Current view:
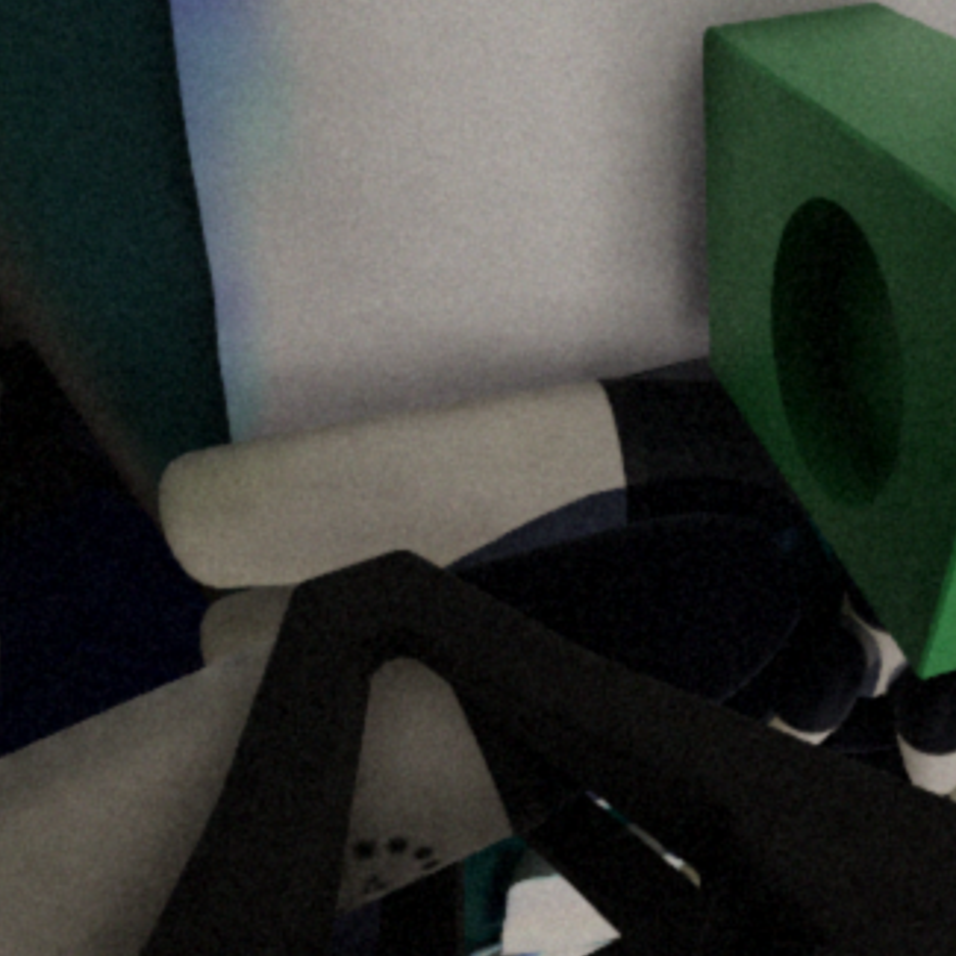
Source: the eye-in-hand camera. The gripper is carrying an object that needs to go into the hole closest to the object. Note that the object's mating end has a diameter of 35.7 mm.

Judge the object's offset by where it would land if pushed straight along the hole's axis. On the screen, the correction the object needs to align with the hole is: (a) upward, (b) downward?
(a) upward
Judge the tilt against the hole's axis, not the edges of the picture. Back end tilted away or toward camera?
toward
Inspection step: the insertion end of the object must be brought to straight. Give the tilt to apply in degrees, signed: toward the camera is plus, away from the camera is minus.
11°
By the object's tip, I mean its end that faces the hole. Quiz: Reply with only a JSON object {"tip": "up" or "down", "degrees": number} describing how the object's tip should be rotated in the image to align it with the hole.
{"tip": "down", "degrees": 7}
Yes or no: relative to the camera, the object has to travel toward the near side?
Yes
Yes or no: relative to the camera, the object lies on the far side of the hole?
Yes
